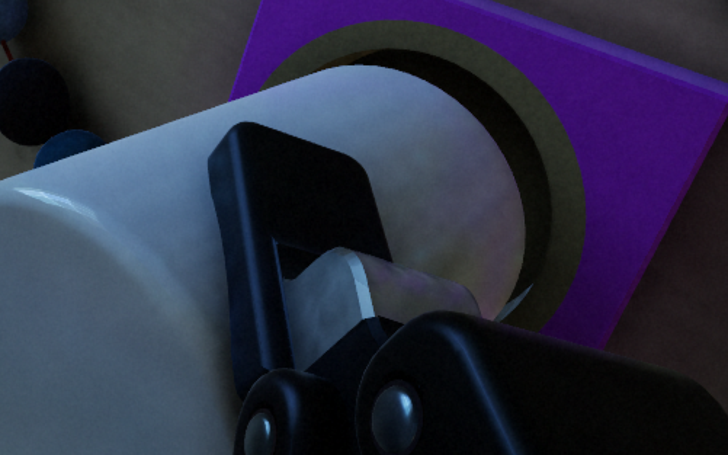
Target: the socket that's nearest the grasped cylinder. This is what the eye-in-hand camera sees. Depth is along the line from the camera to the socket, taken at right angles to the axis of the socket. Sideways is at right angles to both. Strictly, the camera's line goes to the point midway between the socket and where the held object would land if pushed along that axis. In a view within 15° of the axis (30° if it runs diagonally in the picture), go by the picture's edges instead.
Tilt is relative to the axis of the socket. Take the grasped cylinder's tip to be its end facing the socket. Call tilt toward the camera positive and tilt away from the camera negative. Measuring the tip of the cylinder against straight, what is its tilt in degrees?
+8.8°
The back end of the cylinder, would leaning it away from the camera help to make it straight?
No
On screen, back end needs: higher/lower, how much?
Higher, 3.5°
